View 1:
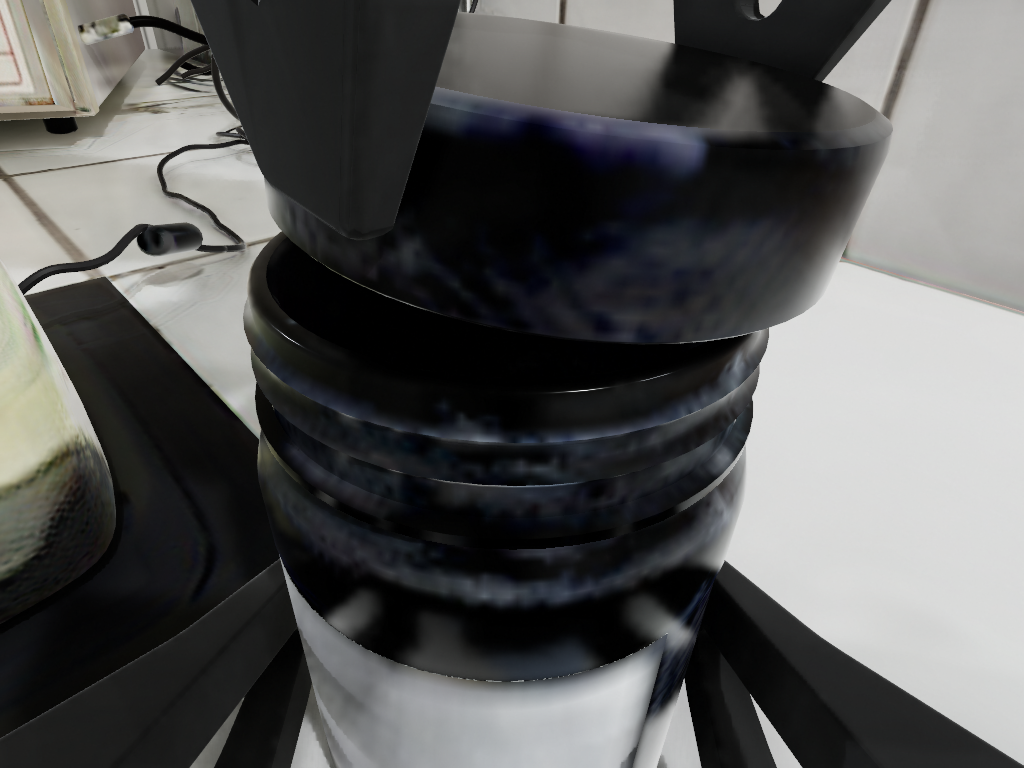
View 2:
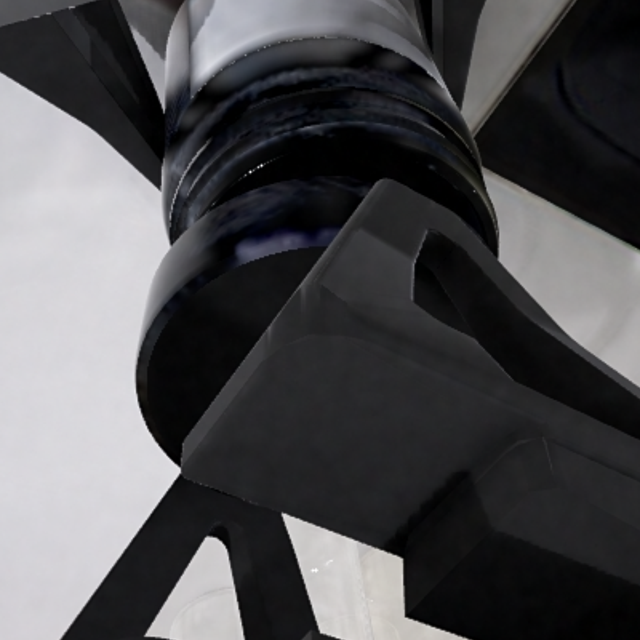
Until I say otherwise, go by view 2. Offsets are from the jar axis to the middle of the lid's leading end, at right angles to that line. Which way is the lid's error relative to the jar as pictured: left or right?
Left
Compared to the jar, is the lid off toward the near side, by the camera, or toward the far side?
Toward the far side, 7 mm.
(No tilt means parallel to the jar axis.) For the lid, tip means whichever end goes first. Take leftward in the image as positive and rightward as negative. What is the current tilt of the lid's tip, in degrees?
-6°
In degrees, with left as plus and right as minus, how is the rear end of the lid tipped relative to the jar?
+6°
